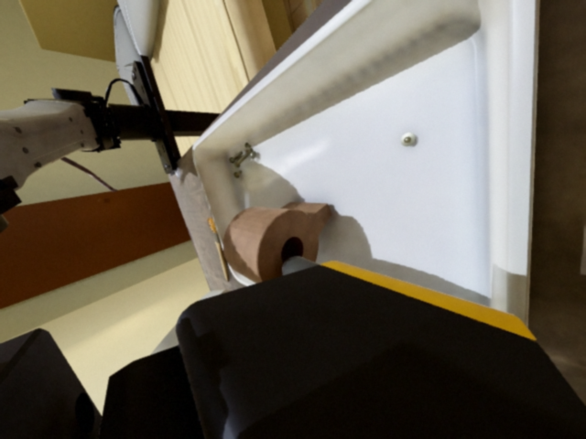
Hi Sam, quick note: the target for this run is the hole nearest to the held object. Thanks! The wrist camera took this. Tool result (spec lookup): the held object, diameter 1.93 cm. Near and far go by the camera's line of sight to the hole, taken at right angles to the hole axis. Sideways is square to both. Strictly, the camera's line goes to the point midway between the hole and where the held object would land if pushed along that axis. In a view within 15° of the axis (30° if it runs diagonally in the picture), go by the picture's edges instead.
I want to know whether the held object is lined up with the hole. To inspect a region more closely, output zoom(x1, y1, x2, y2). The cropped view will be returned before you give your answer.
zoom(240, 210, 340, 310)
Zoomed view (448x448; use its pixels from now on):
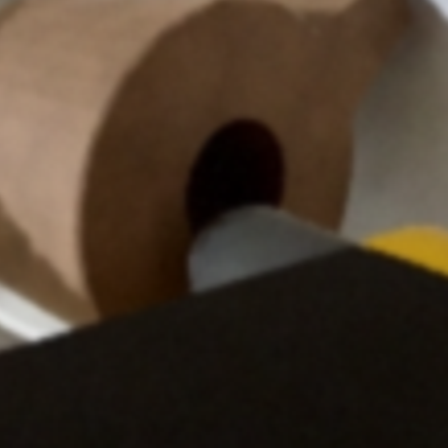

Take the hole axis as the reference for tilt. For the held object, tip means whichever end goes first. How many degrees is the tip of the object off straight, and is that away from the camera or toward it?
12°, away from the camera

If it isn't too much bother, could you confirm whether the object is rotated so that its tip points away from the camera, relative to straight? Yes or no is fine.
Yes

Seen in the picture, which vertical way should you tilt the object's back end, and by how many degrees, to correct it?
Up, 7°

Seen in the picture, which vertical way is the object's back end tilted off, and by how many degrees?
Down, 7°
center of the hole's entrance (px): [238, 187]
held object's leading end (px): [224, 252]
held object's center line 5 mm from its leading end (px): [243, 265]
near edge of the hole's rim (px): [190, 169]
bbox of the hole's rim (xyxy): [185, 118, 284, 256]
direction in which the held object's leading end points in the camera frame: [-0.52, -0.12, 0.84]
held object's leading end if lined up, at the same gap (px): [244, 189]
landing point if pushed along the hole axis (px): [218, 250]
